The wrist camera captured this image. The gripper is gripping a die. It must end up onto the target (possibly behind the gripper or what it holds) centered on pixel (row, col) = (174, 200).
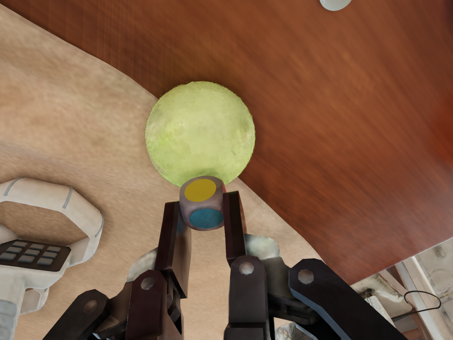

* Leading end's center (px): (205, 189)
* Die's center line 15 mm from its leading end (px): (205, 212)
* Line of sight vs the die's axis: 45°
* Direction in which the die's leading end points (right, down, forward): [-0.06, -0.67, 0.74]
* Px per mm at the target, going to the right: 1.9
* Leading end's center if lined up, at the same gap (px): (200, 192)
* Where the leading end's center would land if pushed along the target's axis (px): (204, 170)
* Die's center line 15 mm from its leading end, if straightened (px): (205, 212)
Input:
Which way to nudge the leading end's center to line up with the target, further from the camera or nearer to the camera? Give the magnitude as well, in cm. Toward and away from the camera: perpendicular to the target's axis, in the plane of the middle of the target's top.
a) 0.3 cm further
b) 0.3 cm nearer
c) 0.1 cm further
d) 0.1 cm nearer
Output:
a
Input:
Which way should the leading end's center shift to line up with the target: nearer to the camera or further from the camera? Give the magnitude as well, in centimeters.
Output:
Further, 0.3 cm
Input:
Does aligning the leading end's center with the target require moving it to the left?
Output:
Yes
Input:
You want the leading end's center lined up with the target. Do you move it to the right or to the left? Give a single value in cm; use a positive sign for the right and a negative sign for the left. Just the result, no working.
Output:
-0.2
